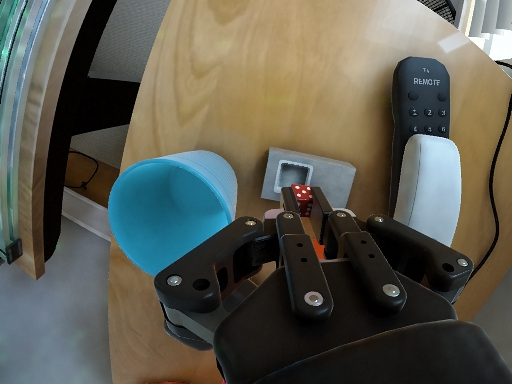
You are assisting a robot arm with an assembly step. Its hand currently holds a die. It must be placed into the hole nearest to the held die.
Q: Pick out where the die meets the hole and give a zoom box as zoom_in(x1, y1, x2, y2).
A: zoom_in(240, 140, 340, 240)
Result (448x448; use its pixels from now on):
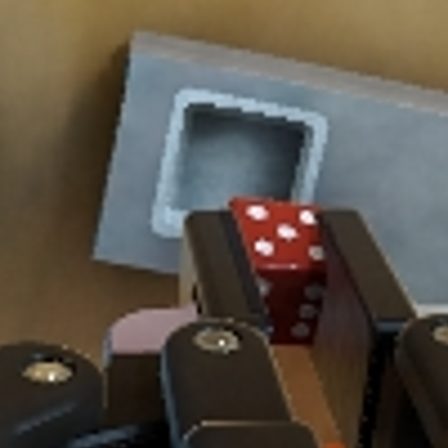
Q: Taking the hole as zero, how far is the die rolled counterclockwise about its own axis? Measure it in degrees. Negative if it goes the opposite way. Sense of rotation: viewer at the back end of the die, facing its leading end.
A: 2
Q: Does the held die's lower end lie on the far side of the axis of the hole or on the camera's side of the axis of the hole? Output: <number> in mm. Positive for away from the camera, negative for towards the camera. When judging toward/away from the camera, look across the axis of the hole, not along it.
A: 5.4
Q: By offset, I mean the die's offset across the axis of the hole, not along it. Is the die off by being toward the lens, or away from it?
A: Away from the lens, 5.4 mm.
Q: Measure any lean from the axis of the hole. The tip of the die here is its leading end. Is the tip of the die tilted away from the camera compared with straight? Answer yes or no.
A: no
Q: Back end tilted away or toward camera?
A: away
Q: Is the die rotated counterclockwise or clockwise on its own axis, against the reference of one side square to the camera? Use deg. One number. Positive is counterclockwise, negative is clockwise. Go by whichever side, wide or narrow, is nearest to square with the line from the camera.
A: -22
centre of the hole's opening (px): (238, 175)
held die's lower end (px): (268, 238)
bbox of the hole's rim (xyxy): [162, 99, 316, 247]
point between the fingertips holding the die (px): (267, 273)
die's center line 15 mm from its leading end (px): (281, 307)
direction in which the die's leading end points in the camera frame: [0.00, -0.64, 0.77]
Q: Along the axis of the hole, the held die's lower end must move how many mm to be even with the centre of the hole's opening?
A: Can't tell exactly at this size: roughly 13 to 33 mm. A closer look would settle it.
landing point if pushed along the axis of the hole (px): (259, 203)
